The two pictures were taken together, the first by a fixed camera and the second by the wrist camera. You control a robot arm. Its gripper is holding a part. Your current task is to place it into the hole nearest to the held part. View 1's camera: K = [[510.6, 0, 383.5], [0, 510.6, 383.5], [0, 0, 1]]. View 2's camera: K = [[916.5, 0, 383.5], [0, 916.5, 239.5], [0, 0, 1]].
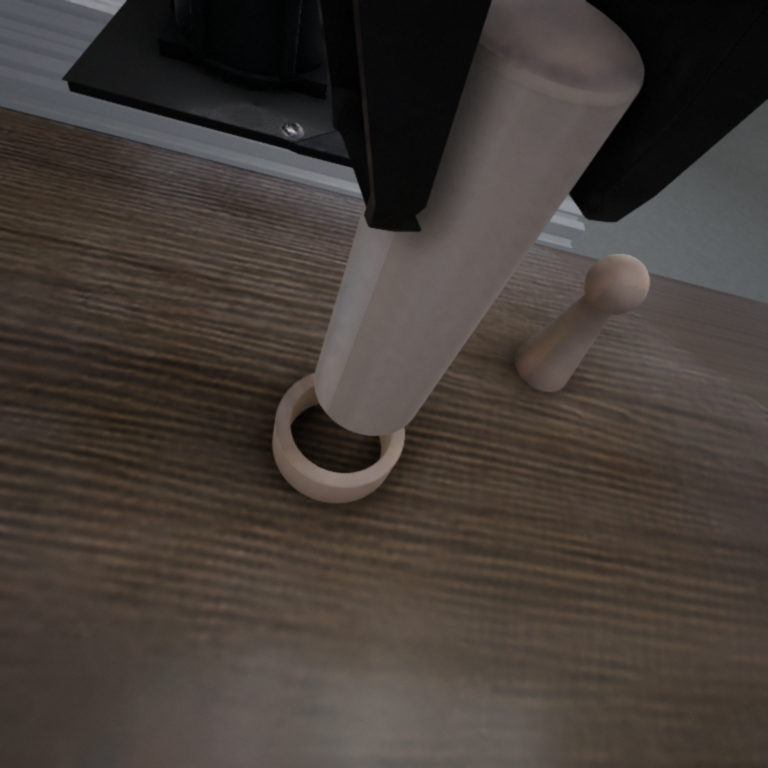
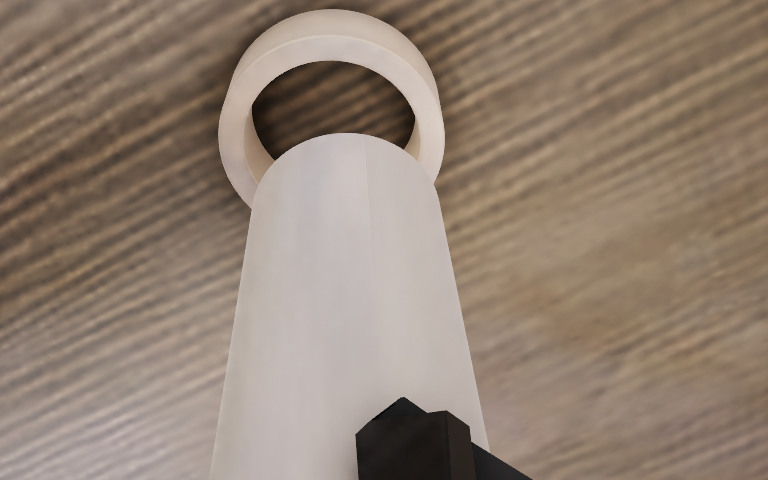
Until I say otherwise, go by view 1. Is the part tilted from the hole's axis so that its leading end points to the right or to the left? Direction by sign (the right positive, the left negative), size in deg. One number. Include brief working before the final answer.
Leading end at (368, 386)
50 mm back along its center line: (432, 251)
If it were straight, that would be at (425, 249)
The difference has a component of 7.1 px to the right
At about 5.37 px/mm, that's 7.1 / 5.37 = 1.3 mm
Its back end leans asin(1.3 / 50) = 1° that way, so its leading end points to the left
Answer: -1
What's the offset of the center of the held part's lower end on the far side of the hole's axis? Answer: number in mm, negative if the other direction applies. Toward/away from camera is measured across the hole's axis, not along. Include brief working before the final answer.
View 1: leading end at (368, 386), hole at (342, 424)
View 2: leading end at (346, 218), hole at (331, 145)
Let g be the gap along the axis, d the offset away from view 1's camera, and s the offset to the right in view 1
s ≈ 2.9 mm
In view 1 it looks 11.7 mm out along the axis: 0.48 g + 0.88 d - 0.02 s = 11.7
In view 2 it looks 11.0 mm out along the axis: 0.44 g - 0.83 d - 0.36 s = 11.0
Solving: g = 25.9 mm, d = -0.8 mm
Answer: -0.8
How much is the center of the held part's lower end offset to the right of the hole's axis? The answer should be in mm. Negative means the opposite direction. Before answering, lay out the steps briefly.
Leading end at (368, 386), hole at (342, 424)
Gap along the axis ≈ 26.0 mm
Pushed straight in, it lands at (350, 429)
Its miss has a component of 9.5 px to the right
Scale that way ≈ 3.24 px/mm
Offset = 9.5 / 3.24 = 2.9 mm
Answer: 2.9
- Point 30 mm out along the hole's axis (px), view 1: (361, 372)
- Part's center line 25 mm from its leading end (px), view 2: (348, 311)
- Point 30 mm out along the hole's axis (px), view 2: (326, 232)
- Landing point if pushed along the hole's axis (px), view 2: (348, 144)
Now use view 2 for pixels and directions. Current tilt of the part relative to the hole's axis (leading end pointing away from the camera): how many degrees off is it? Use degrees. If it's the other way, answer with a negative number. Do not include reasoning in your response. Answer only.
1
